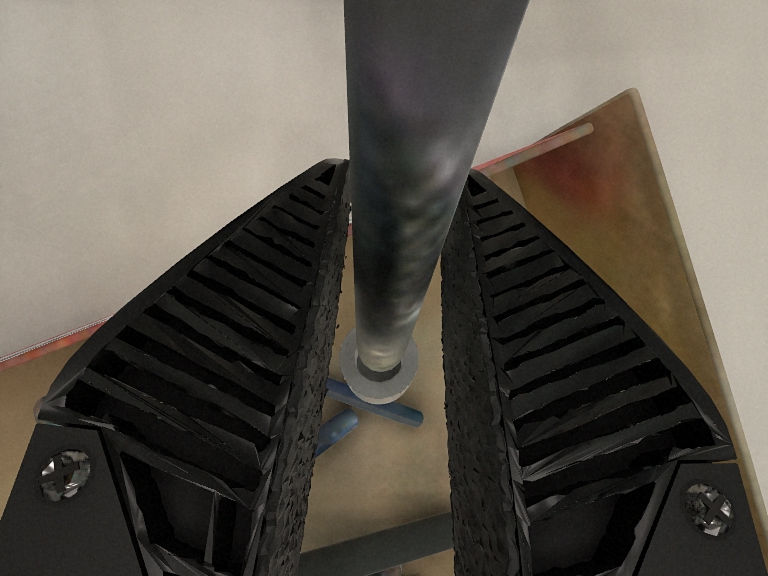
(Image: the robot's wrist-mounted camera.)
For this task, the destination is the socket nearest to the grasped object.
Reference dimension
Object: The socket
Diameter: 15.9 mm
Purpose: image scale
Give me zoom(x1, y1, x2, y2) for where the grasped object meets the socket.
zoom(300, 270, 430, 400)
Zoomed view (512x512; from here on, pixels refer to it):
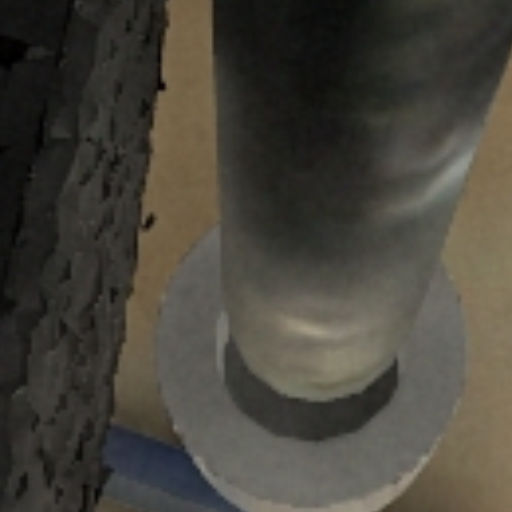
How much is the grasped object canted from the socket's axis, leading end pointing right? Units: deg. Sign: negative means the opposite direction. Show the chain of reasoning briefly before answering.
Leading end at [317, 318]
50 mm back along its center line: [358, 45]
If it were straight, that would be at [322, 131]
The difference has a component of 36.0 px right
At about 20.4 px/mm, that's 36.0 / 20.4 = 1.8 mm
Its back end leans asin(1.8 / 50) = 2° that way, so its leading end points left
So: -2
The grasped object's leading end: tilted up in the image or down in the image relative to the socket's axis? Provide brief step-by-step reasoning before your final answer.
Leading end at [317, 318]
50 mm back along its center line: [358, 45]
If it were straight, that would be at [322, 131]
The difference has a component of 87.3 px up in the image
At about 19.39 px/mm, that's 87.3 / 19.39 = 4.5 mm
Its back end leans asin(4.5 / 50) = 5° that way, so its leading end points down in the image
So: Down
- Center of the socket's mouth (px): [311, 343]
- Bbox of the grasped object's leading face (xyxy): [230, 234, 403, 405]
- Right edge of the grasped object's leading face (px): [405, 319]
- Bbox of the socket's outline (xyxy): [215, 250, 406, 440]
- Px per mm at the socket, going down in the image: 12.2
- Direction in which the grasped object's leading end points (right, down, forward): [-0.05, 0.40, 0.91]
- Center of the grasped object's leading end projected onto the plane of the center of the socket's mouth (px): [316, 339]
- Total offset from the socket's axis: 0.6 mm
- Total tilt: 6°
